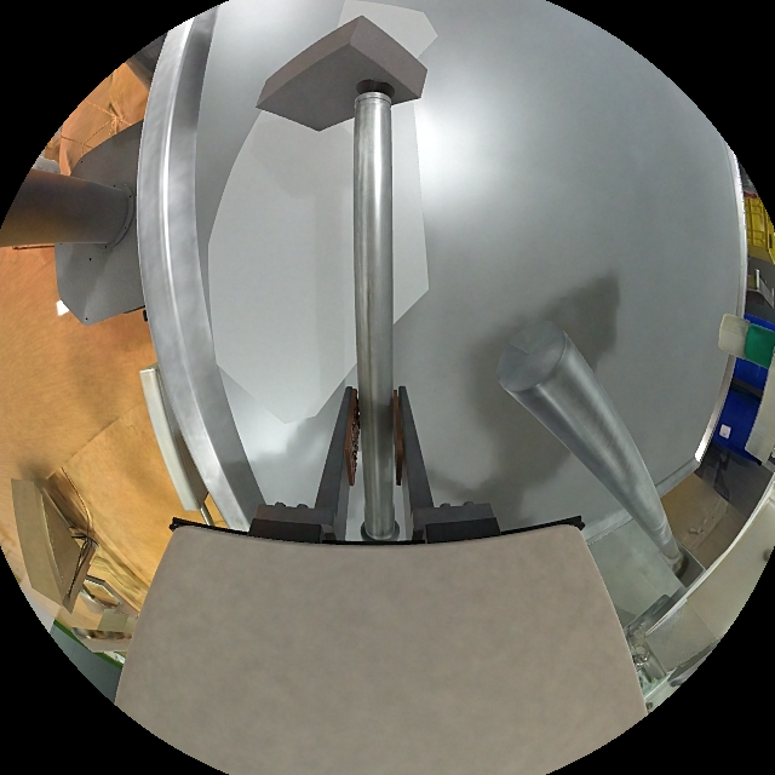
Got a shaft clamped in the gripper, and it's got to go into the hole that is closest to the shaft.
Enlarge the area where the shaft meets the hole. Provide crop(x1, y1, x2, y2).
crop(290, 60, 460, 230)
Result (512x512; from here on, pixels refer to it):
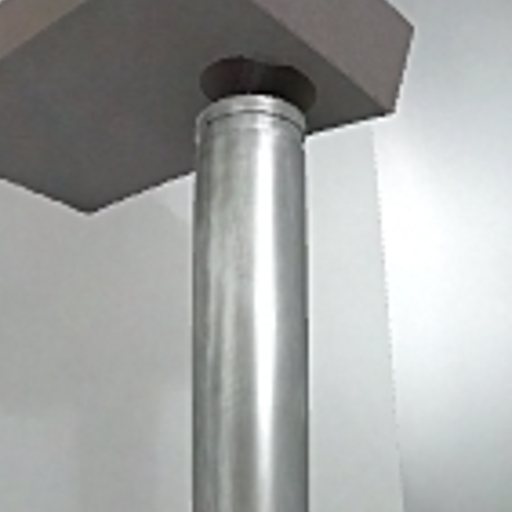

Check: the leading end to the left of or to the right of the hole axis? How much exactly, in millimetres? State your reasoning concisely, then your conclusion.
Leading end at (250, 120), hole at (257, 89)
Gap along the axis ≈ 9.5 mm
Pushed straight in, it lands at (261, 85)
Its miss has a component of 2.1 px right
Scale that way ≈ 5.5 px/mm
Offset = 2.1 / 5.5 = 0.4 mm
Answer: 0.4 mm right

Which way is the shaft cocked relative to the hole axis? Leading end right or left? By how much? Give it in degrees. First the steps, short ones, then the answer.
Leading end at (250, 120)
50 mm back along its center line: (250, 348)
If it were straight, that would be at (191, 344)
The difference has a component of 58.1 px right
At about 5.99 px/mm, that's 58.1 / 5.99 = 9.7 mm
Its tail end leans asin(9.7 / 50) = 11° that way, so its leading end points left
Answer: 11° left

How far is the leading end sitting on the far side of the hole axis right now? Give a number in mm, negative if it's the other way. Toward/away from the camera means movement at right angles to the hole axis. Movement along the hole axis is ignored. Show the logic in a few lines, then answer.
Leading end at (250, 120), hole at (257, 89)
Gap along the axis ≈ 9.5 mm
Pushed straight in, it lands at (261, 85)
Its miss has a component of 4.7 px to the near side
Scale that way ≈ 2.88 px/mm
Offset = 4.7 / 2.88 = 1.6 mm
Answer: -1.6
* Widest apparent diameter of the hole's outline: 119 px
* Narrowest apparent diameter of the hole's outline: 61 px
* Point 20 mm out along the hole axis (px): (235, 165)
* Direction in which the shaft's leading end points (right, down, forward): [-0.01, -0.93, -0.36]
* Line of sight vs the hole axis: 53°
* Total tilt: 11°
